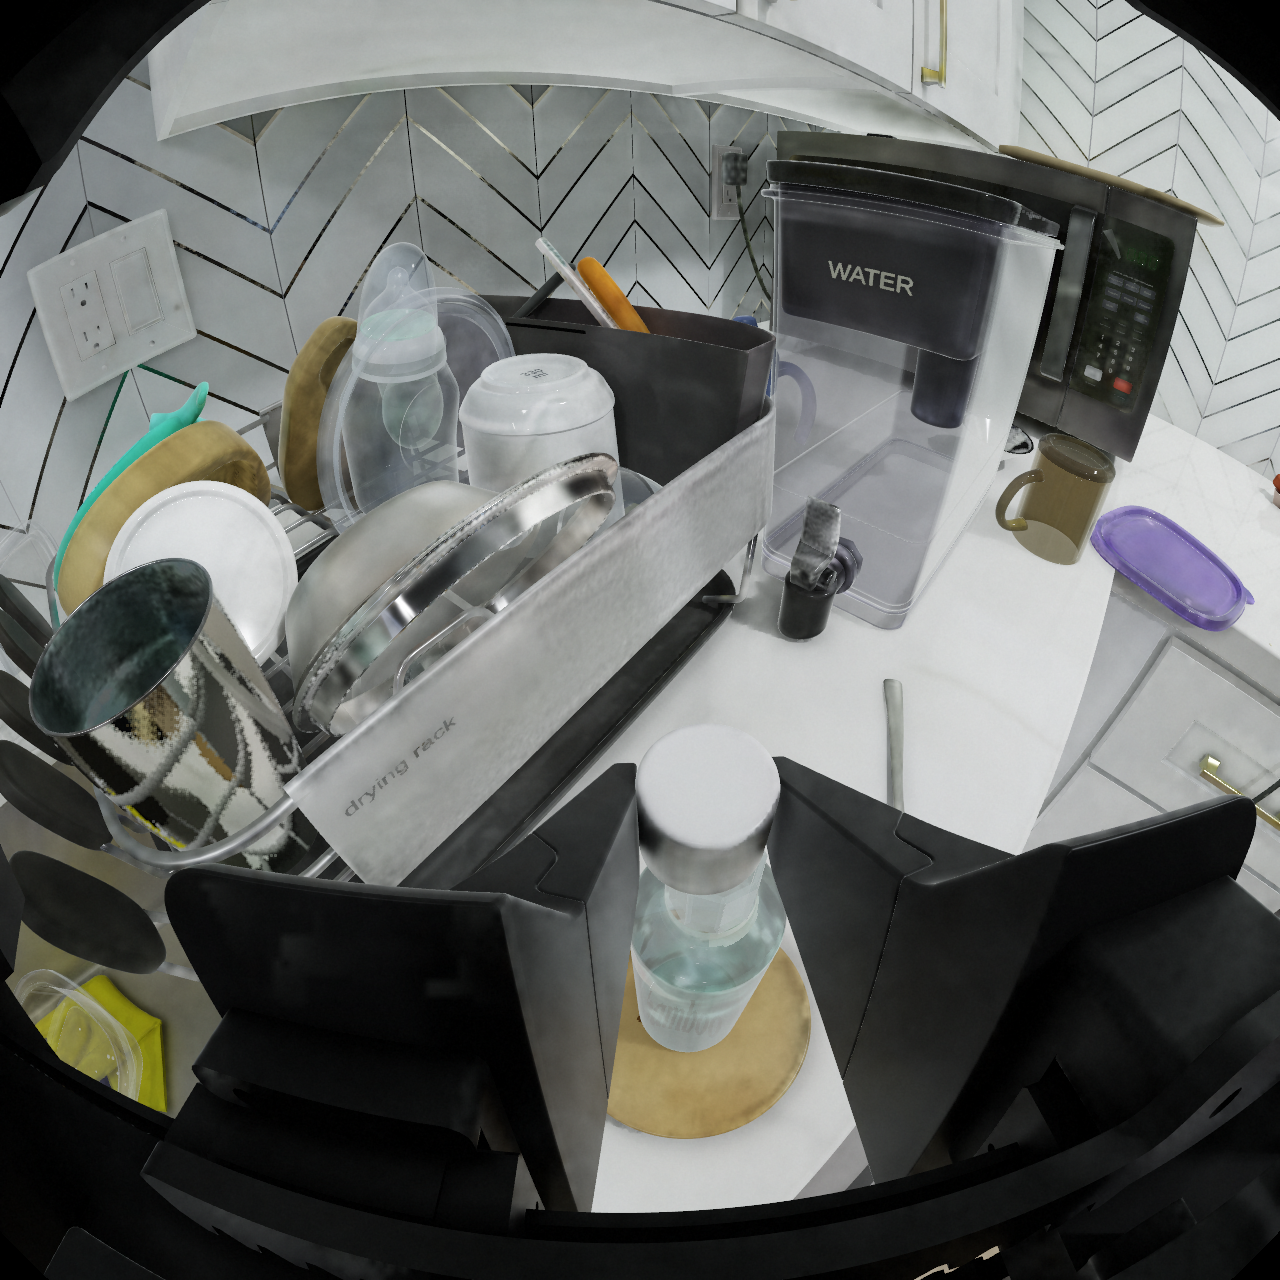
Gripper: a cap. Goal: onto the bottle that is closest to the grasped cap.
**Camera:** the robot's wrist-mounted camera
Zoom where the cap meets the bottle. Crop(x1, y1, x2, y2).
crop(610, 730, 810, 930)
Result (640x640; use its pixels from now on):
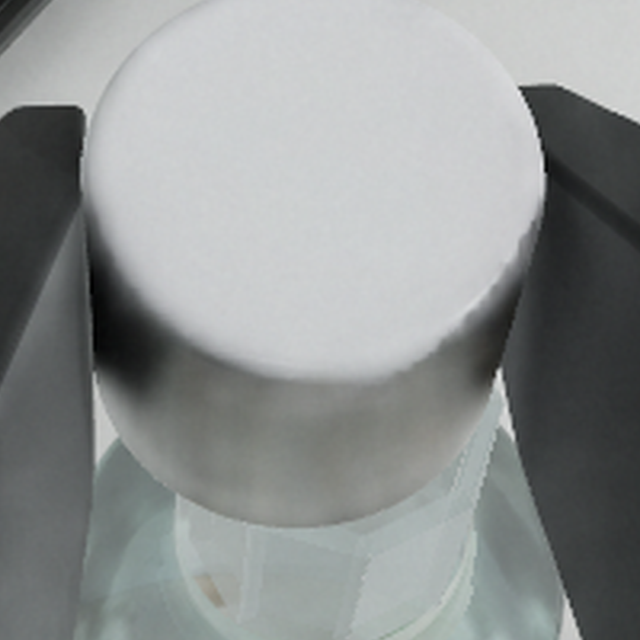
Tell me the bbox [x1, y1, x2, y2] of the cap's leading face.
[92, 169, 494, 531]
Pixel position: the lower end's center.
(294, 342)
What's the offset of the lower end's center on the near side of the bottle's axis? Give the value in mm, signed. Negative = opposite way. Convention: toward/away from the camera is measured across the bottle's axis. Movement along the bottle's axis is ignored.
-2.4
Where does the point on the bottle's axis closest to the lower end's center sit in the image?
(356, 389)
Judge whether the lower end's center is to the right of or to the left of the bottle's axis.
Left
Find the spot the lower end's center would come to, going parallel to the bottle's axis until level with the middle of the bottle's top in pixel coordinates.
(291, 370)
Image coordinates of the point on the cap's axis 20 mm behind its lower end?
(313, 170)
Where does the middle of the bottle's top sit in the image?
(351, 415)
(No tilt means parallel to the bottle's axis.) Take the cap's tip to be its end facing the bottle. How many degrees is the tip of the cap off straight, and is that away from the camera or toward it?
3°, away from the camera
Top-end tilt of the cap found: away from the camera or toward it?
The top end is tilted 3° toward the camera.
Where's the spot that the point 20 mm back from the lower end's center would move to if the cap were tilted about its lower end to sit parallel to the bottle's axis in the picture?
(318, 152)
